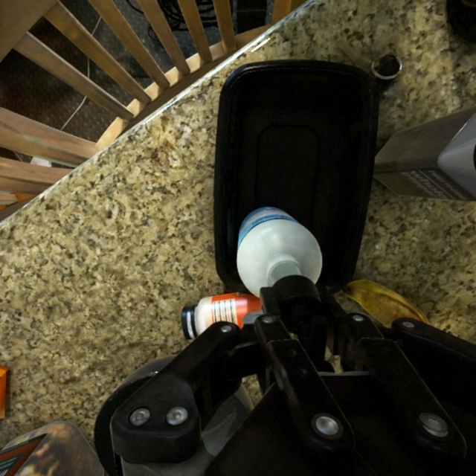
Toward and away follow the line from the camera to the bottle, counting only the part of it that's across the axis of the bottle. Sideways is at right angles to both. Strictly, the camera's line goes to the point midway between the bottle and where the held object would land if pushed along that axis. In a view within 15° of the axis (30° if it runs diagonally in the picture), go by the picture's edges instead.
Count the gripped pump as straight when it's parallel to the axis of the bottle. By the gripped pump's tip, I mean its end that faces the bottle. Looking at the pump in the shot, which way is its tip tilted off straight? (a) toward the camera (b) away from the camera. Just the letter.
a
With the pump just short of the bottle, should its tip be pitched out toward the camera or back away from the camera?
Back away from the camera
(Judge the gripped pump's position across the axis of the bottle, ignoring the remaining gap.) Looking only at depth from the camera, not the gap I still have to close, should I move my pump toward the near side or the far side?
Toward the near side.
